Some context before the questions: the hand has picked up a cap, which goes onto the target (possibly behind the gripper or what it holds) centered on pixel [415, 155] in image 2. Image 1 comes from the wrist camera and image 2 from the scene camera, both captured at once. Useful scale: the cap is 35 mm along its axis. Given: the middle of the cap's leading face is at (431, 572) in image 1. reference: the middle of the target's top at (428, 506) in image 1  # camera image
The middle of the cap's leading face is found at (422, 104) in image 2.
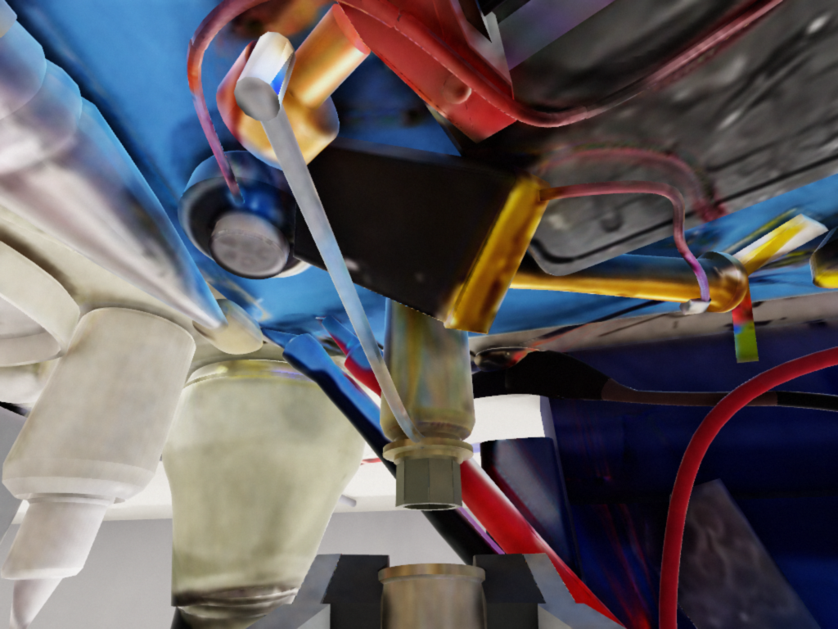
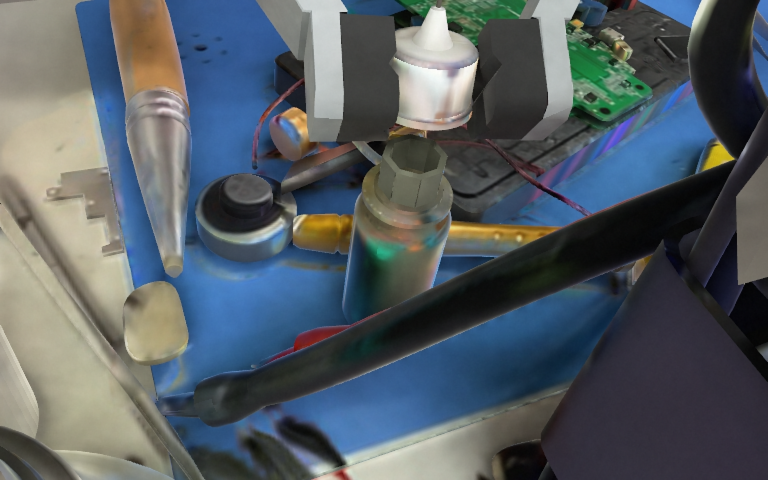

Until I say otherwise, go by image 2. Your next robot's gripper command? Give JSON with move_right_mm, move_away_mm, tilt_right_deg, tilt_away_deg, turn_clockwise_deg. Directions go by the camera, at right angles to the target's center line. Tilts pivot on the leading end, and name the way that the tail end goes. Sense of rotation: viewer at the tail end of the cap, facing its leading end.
{"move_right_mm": 0.6, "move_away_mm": -2.6, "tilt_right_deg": 3, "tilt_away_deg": -9, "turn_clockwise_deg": 0}
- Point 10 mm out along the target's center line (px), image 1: (429, 564)
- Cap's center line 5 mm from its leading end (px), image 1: (432, 606)
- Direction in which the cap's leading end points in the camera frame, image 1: [-0.01, -0.74, 0.67]
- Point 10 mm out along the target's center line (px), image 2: (423, 117)
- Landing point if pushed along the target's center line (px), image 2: (414, 147)
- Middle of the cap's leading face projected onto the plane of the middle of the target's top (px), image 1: (430, 505)
